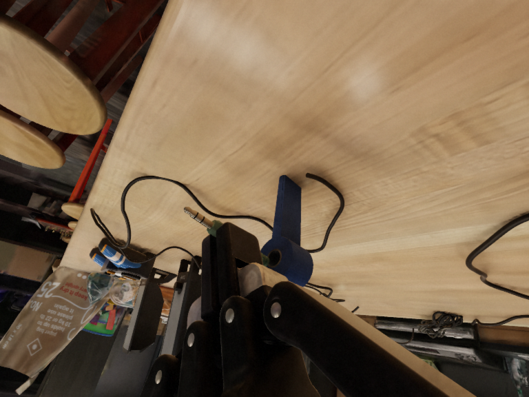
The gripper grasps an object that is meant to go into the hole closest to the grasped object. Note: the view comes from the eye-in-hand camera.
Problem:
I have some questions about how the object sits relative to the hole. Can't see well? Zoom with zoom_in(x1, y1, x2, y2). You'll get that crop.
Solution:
zoom_in(240, 200, 340, 300)
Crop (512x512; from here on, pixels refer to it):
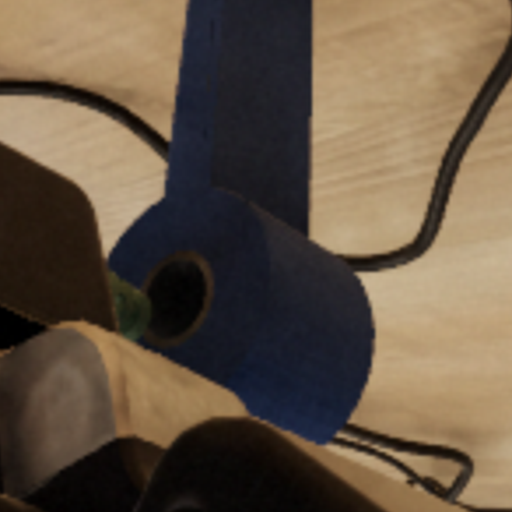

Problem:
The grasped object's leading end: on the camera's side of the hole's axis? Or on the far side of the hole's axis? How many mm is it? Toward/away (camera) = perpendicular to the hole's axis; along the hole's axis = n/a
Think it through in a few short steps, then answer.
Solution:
Leading end at [132, 321], hole at [174, 298]
Gap along the axis ≈ 2.4 mm
Pushed straight in, it lands at [147, 328]
Its miss has a component of 11.4 px away from the camera
Scale that way ≈ 6.84 px/mm
Offset = 11.4 / 6.84 = 1.7 mm
So: 1.7 mm to the far side

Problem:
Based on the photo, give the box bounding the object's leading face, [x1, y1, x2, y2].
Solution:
[112, 295, 153, 347]

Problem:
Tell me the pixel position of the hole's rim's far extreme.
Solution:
[148, 286]

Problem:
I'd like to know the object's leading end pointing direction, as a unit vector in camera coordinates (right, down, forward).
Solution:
[0.69, 0.57, 0.45]

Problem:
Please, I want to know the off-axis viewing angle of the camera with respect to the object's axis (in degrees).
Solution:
55

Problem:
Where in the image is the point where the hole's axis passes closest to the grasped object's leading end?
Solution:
[159, 290]
